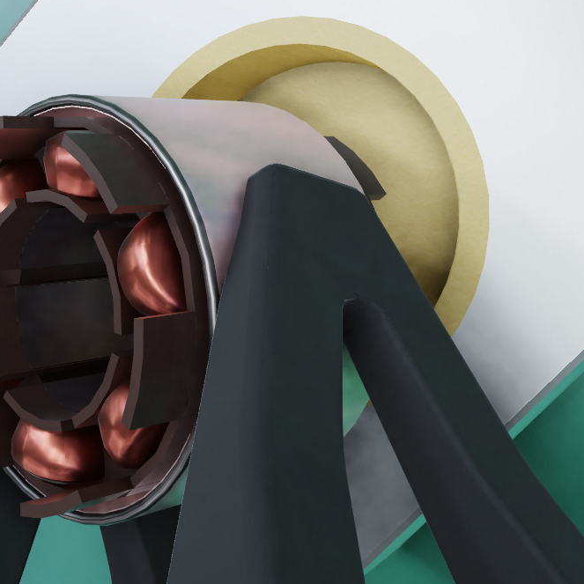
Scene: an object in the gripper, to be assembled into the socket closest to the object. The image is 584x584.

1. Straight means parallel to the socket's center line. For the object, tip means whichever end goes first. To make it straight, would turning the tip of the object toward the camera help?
No
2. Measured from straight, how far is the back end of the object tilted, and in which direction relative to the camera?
20°, away from the camera
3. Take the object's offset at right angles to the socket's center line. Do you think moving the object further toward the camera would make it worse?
Yes
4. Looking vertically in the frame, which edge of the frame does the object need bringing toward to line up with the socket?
The top edge
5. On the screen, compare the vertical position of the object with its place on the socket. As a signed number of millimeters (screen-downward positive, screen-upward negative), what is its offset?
+8.9 mm
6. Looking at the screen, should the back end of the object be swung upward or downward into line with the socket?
upward
